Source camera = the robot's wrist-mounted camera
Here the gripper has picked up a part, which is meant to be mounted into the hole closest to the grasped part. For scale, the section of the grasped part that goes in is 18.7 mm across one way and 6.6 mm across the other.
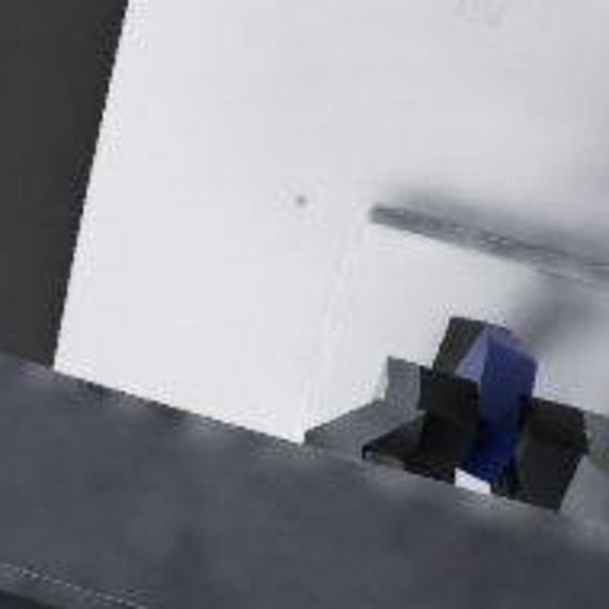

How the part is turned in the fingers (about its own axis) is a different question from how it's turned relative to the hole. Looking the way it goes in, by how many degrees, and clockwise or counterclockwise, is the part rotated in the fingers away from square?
It's rotated 13° clockwise away from square.
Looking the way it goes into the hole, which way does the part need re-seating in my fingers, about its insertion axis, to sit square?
Counterclockwise
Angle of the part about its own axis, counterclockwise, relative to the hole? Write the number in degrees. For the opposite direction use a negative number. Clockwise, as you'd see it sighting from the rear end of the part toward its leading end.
-14
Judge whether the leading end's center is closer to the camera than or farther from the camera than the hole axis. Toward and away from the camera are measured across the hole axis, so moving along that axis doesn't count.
Closer
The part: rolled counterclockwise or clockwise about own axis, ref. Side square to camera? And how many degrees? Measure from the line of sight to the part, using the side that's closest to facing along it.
Clockwise, 36 deg
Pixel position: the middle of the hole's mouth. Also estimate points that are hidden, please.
(462, 379)
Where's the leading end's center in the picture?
(476, 371)
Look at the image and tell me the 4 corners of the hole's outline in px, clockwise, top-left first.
(457, 325), (502, 336), (468, 430), (424, 419)
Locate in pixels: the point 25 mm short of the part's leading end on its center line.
(482, 443)
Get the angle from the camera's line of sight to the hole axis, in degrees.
28 deg
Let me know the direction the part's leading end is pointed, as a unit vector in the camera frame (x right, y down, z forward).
[0.03, -0.35, 0.94]
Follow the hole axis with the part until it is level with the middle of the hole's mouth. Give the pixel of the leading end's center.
(474, 354)
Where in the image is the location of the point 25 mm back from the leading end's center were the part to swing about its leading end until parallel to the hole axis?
(484, 444)
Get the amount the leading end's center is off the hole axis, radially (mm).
5.4 mm
